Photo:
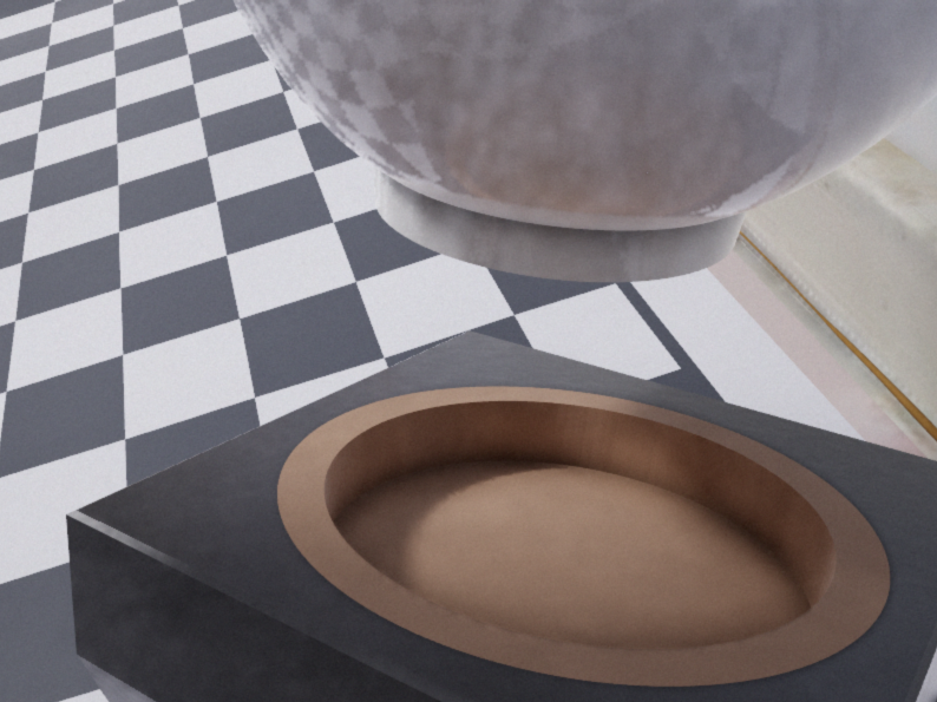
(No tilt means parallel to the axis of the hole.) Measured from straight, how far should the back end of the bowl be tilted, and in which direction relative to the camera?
7°, away from the camera
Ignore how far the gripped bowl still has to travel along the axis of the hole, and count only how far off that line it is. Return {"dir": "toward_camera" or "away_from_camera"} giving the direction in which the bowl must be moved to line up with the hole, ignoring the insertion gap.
{"dir": "toward_camera"}
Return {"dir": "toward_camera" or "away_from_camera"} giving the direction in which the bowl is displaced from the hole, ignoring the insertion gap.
{"dir": "away_from_camera"}
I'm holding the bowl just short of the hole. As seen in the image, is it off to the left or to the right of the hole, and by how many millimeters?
To the left, 8.6 mm
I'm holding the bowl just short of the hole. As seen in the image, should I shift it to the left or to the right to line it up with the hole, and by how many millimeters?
To the right, 8.6 mm
